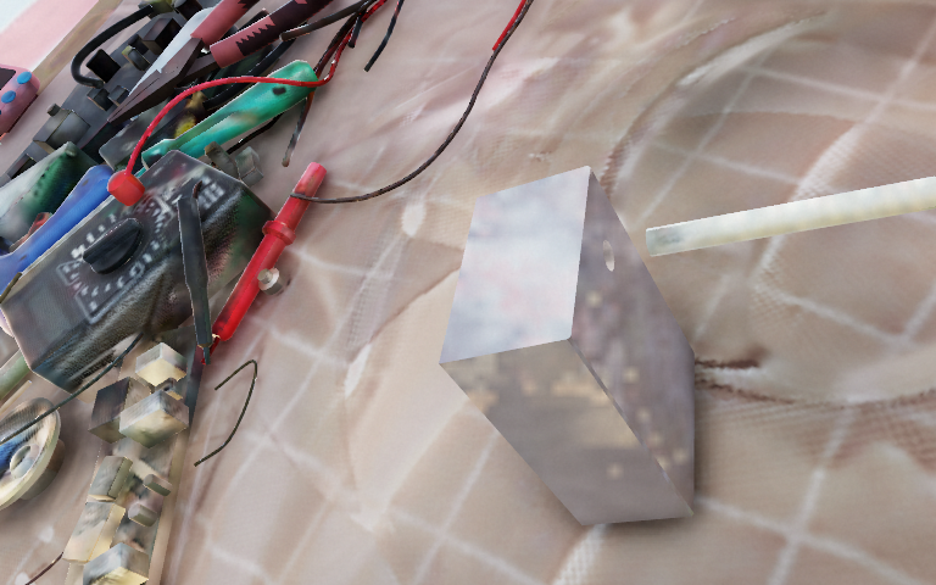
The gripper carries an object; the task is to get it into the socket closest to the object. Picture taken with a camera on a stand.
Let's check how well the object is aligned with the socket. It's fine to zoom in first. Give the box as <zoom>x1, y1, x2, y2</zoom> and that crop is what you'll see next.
<zoom>520, 140, 760, 380</zoom>
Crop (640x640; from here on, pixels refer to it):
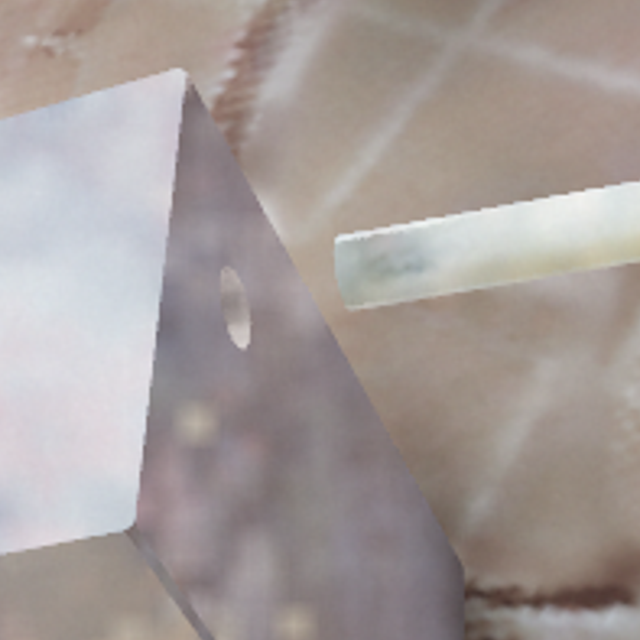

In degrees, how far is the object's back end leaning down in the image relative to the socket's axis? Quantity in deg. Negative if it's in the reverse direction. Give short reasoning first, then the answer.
Leading end at (342, 274)
20 mm back along its center line: (591, 223)
If it were straight, that would be at (586, 216)
The difference has a component of 8.5 px down in the image
At about 12.66 px/mm, that's 8.5 / 12.66 = 0.7 mm
Its back end leans asin(0.7 / 20) = 2° that way, so its leading end points up in the image
Final answer: 2

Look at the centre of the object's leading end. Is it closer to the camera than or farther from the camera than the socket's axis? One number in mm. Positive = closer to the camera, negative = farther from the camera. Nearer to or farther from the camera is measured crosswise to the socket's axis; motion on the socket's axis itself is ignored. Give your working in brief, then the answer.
Leading end at (342, 274), socket at (235, 306)
Gap along the axis ≈ 9.6 mm
Pushed straight in, it lands at (233, 300)
Its miss has a component of 0.1 px closer to the camera
Scale that way ≈ 3.8 px/mm
Offset = 0.1 / 3.8 = 0.0 mm
Final answer: 0.0

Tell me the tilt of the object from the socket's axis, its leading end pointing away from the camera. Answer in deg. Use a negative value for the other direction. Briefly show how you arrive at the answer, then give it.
If it were straight, the object would be seen about 74° from end-on
It's seen about 80° from end-on
Its back end leans 80 - 74 = 6° farther from the camera, so its leading end points closer to the camera
Final answer: -6

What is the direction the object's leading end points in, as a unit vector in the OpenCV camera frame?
[-0.91, 0.18, 0.38]

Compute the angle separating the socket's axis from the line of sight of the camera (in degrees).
72 degrees
